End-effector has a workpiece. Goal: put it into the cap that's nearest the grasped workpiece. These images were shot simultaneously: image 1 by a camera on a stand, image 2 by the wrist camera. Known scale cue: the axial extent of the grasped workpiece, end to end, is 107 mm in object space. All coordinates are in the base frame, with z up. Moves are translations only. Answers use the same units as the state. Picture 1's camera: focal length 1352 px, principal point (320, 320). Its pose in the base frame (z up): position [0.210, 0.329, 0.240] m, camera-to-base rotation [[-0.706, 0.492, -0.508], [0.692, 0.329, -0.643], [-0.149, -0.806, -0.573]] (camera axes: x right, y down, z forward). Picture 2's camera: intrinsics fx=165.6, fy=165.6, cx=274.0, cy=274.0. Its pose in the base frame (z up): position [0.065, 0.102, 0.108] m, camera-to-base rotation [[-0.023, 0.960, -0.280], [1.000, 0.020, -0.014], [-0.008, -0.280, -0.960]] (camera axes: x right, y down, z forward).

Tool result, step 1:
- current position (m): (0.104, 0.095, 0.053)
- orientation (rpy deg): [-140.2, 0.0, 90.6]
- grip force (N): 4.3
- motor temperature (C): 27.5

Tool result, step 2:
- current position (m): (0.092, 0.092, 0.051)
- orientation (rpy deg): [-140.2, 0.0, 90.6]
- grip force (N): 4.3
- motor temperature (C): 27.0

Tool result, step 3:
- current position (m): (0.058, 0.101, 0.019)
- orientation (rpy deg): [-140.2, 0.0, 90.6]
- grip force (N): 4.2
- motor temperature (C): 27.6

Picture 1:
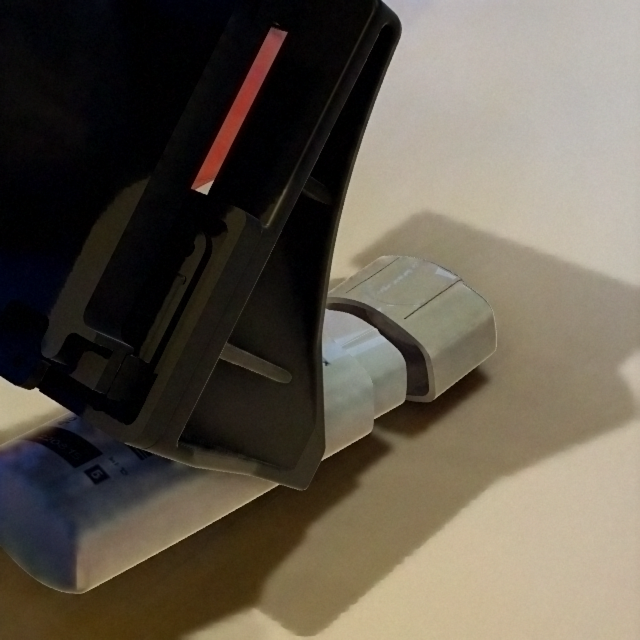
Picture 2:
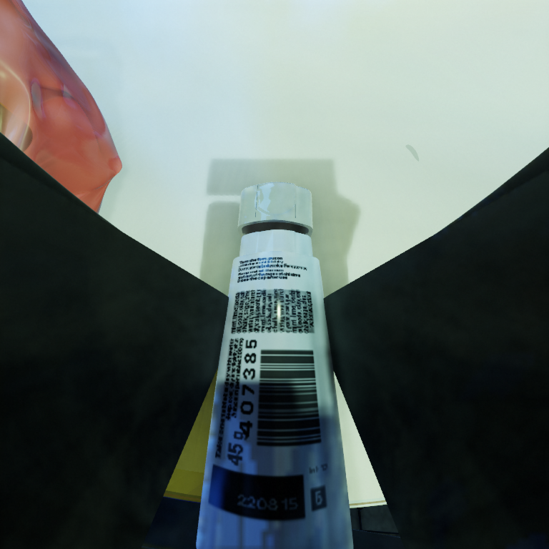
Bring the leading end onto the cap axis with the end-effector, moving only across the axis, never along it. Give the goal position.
(0.058, 0.100, 0.015)
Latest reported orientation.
[-140.2, 0.0, 90.6]
